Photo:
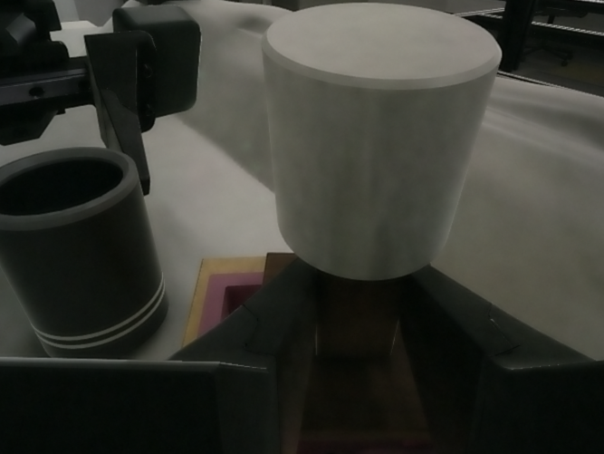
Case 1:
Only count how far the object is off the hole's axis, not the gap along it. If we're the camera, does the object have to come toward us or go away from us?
toward us
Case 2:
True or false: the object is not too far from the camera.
False
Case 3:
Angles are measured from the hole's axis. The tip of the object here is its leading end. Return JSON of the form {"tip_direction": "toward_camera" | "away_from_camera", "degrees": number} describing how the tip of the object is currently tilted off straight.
{"tip_direction": "away_from_camera", "degrees": 7}
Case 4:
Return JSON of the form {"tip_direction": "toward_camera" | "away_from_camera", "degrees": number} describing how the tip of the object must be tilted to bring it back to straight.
{"tip_direction": "toward_camera", "degrees": 7}
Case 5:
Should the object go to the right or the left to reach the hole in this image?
The left
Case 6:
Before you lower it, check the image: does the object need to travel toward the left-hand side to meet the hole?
Yes
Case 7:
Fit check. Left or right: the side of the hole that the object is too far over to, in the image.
Right
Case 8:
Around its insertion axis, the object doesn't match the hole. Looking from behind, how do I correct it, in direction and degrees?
Counter-clockwise by 6°
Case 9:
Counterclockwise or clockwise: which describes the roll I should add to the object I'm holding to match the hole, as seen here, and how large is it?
Counterclockwise, 6°.
